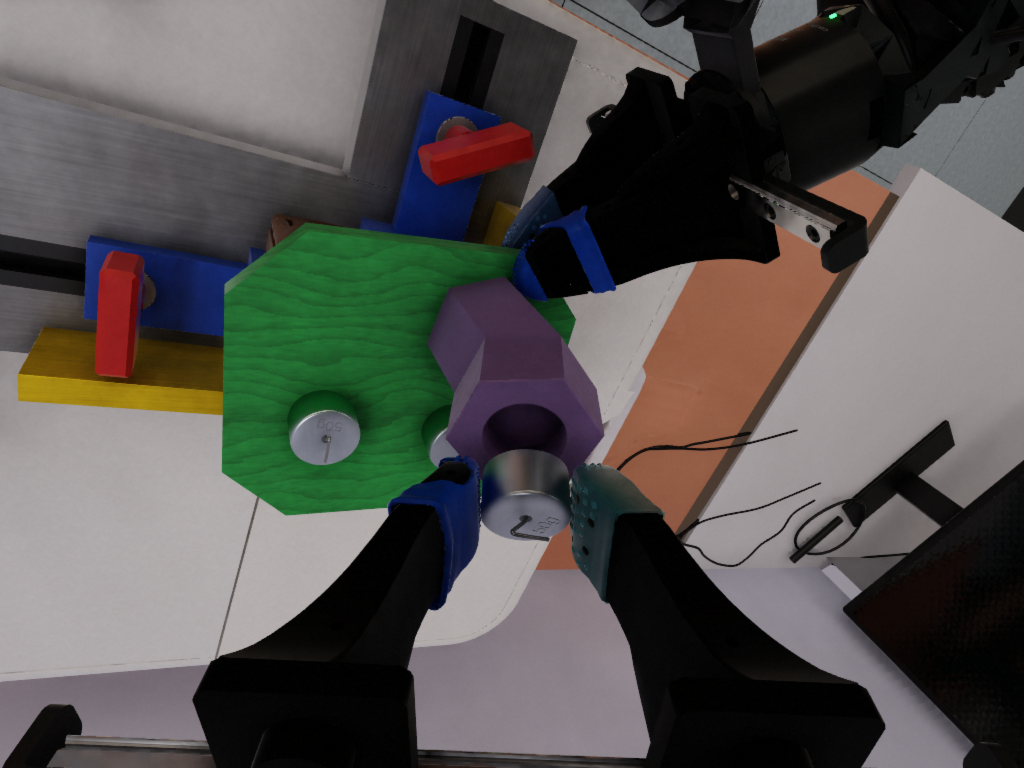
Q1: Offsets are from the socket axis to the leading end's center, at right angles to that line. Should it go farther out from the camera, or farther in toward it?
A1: Farther in toward the camera, 4.6 mm.

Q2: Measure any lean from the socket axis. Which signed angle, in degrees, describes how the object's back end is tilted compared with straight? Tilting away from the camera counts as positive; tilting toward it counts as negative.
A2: +13.3°
